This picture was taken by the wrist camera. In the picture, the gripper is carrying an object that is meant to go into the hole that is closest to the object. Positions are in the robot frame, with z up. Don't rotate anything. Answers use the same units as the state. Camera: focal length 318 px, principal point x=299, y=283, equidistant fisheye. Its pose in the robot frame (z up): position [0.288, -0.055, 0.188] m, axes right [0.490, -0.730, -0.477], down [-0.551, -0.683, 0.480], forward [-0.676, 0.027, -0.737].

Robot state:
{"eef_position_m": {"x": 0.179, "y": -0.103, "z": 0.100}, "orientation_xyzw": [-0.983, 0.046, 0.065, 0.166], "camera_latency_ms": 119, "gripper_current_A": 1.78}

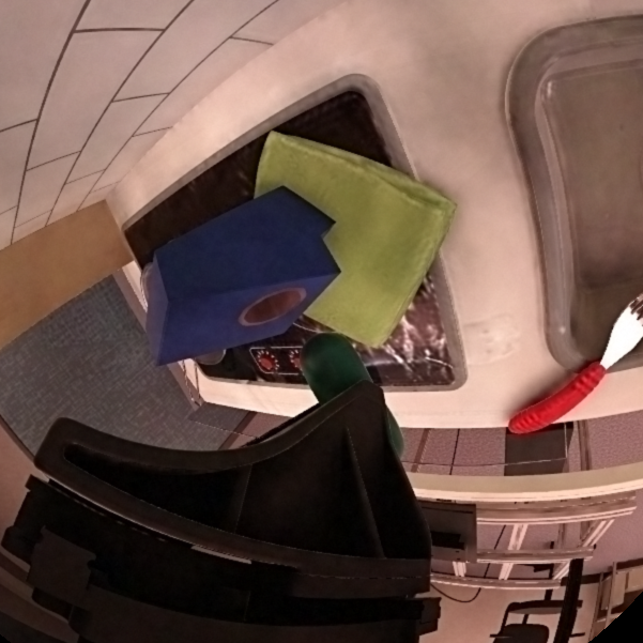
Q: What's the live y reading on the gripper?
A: -0.103 m

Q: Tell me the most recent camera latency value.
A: 119 ms
